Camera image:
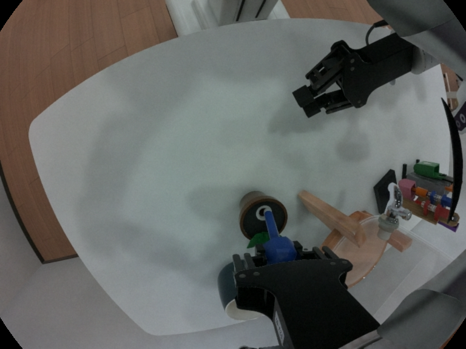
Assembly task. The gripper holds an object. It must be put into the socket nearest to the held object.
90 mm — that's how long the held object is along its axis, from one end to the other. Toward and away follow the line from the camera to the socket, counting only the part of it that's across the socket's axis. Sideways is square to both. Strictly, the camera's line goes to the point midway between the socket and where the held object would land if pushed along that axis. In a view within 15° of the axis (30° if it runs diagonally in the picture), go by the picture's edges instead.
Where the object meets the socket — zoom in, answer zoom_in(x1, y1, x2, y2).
zoom_in(220, 150, 320, 250)
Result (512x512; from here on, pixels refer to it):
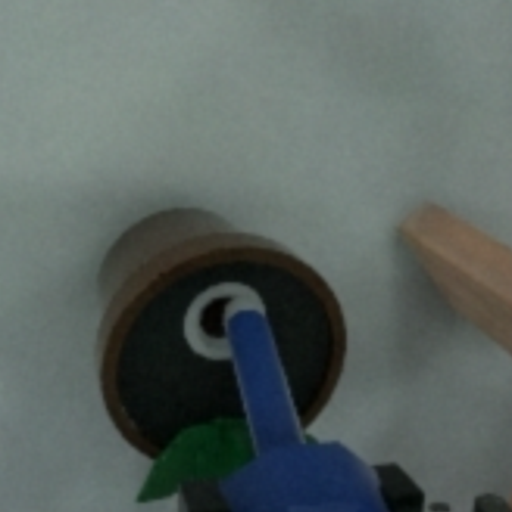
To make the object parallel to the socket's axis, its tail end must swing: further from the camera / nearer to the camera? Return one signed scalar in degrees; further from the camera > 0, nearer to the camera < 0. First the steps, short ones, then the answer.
Leading end at x=241, y=309
50 mm back along its center line: x=279, y=445
If it were straight, that would be at x=311, y=404
The difference has a component of 19.7 px further from the camera
At about 3.62 px/mm, that's 19.7 / 3.62 = 5.4 mm
Its tail end leans asin(5.4 / 50) = 6° that way, so its leading end points nearer to the camera
Answer: -6
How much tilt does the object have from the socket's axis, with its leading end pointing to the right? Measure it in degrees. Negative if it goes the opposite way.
12
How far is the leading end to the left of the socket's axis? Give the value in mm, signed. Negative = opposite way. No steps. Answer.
-5.2
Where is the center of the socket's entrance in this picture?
x=225, y=321
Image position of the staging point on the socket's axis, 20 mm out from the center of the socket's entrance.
x=248, y=356
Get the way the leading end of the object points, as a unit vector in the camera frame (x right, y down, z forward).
[-0.02, -0.43, 0.90]
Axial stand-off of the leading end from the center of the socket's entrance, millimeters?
3.0 mm
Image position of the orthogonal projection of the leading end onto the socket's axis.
x=228, y=326
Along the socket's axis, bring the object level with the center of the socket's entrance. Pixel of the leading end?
x=237, y=304
